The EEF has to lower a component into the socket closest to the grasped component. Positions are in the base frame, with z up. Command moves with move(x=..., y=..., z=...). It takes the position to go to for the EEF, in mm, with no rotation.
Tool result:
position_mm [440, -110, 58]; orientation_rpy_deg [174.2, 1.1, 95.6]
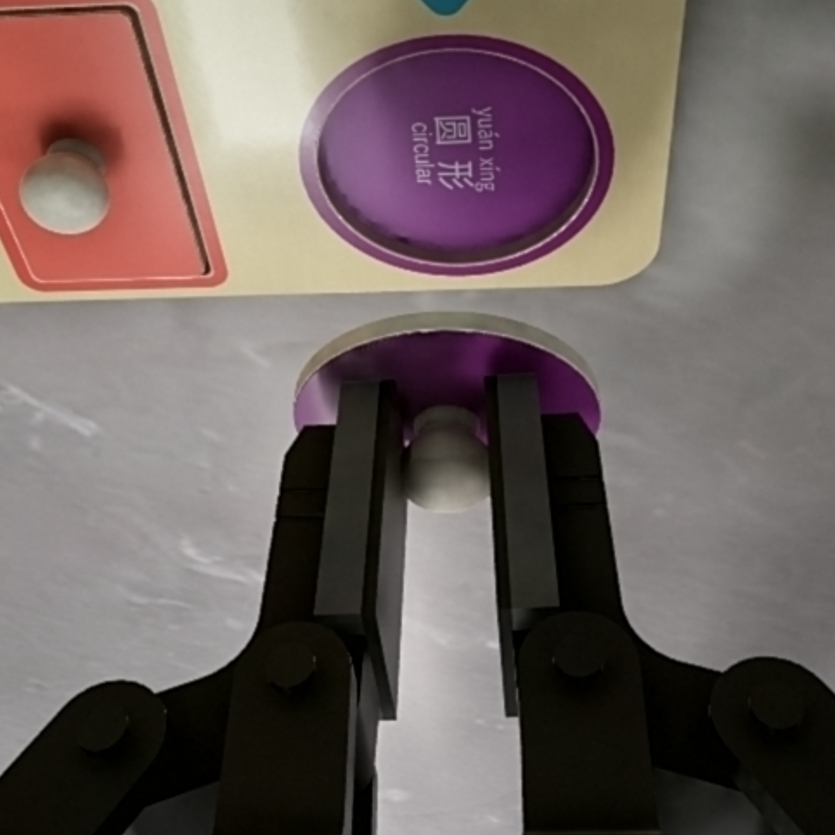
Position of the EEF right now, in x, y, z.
[440, -110, 58]
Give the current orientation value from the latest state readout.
[174.2, 1.1, 95.6]
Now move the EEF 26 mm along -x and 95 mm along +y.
move(x=414, y=-15, z=58)
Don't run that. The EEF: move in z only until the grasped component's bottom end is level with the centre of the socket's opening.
move(x=440, y=-110, z=19)
